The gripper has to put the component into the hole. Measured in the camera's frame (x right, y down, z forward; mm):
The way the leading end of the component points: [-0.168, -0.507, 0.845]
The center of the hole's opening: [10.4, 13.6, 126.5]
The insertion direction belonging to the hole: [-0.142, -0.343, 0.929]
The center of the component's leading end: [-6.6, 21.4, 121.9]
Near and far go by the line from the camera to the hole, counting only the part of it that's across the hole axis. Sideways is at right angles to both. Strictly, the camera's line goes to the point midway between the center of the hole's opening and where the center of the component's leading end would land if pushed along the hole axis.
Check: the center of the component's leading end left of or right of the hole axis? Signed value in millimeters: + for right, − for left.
-19

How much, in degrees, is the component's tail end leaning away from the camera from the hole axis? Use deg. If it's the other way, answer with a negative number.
11

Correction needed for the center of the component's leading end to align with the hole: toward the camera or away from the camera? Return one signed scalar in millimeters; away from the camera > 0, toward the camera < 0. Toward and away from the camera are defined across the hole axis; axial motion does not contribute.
0
